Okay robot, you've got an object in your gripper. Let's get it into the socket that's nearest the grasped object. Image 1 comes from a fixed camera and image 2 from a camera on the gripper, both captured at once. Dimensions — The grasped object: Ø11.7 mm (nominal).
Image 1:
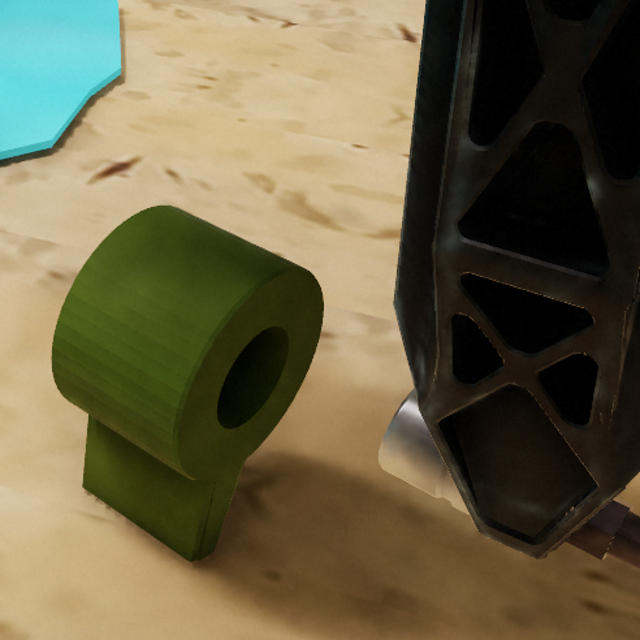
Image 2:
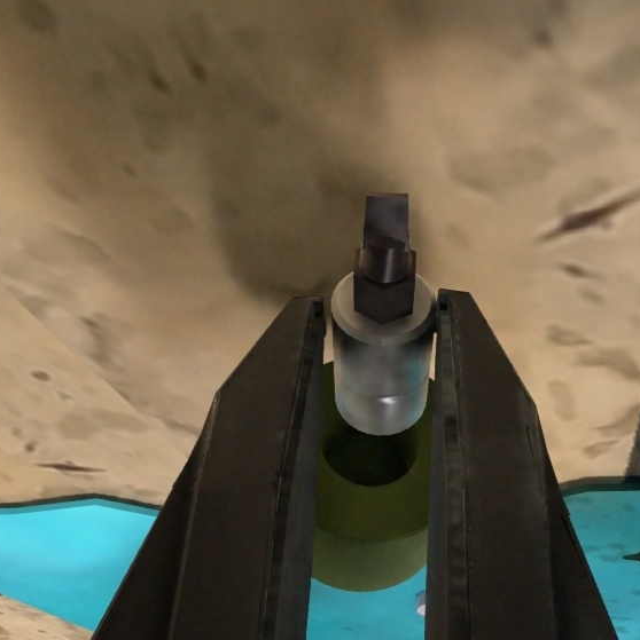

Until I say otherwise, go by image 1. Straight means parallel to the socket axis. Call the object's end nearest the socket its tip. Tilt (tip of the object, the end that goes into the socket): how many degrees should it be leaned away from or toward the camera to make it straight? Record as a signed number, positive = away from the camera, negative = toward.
4°
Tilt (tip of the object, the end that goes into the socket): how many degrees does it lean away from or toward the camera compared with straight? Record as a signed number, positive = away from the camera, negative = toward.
-4°
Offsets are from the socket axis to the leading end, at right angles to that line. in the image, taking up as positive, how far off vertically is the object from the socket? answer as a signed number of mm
+4 mm
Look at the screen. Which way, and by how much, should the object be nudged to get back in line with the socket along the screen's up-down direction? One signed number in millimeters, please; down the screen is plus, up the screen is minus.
+4 mm
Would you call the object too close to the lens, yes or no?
Yes
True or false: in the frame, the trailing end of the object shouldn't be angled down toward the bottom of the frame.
False
